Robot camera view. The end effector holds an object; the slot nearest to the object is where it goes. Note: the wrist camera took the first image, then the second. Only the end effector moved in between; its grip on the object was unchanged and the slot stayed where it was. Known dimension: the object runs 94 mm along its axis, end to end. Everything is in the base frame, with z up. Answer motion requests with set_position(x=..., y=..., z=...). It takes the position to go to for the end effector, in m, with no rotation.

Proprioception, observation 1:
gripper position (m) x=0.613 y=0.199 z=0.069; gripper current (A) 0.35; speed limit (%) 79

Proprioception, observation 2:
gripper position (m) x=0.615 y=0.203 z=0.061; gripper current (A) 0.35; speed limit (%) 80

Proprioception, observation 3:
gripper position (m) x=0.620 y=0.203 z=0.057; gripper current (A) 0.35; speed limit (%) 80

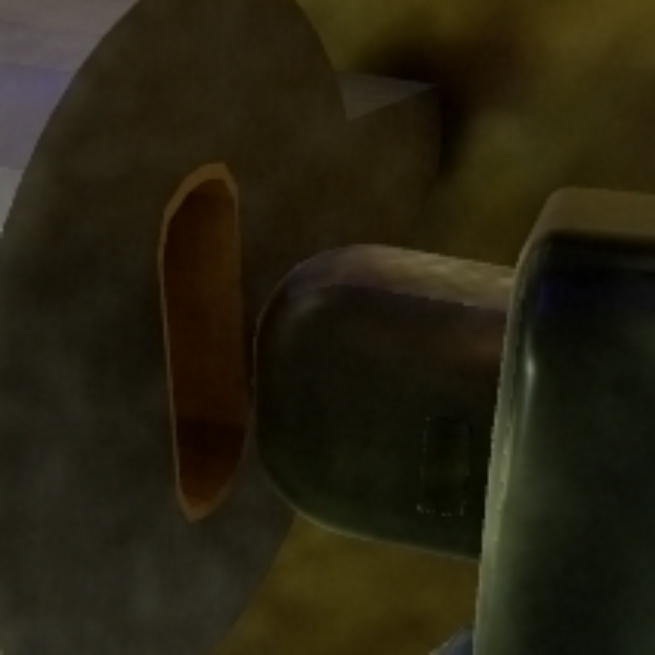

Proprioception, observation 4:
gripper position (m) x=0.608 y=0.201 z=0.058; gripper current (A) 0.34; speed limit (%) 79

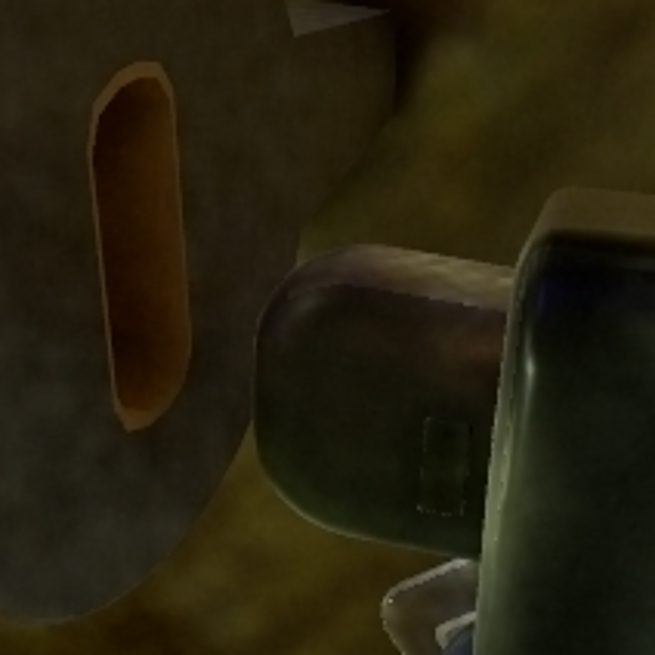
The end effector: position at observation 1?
x=0.613 y=0.199 z=0.069
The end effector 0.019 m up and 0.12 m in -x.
set_position(x=0.488, y=0.201, z=0.077)
